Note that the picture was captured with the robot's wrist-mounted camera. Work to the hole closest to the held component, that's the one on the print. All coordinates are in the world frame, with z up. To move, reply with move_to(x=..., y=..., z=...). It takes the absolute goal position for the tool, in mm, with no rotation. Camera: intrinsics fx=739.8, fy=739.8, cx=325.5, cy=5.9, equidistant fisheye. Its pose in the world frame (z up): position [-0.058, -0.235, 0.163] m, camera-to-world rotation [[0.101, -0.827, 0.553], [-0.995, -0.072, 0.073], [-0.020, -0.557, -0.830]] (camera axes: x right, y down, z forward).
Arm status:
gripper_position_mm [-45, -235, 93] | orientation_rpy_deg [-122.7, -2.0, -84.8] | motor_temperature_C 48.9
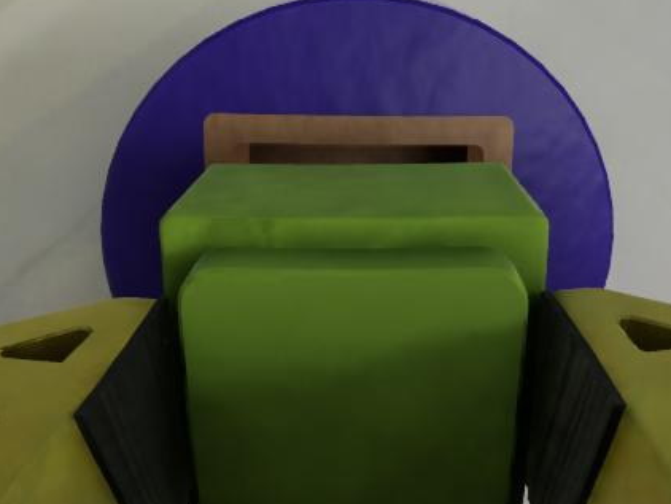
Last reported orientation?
[-122.7, -2.0, -84.8]
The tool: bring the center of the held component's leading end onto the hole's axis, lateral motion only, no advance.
move_to(x=-48, y=-235, z=91)
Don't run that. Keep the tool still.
move_to(x=-45, y=-235, z=93)
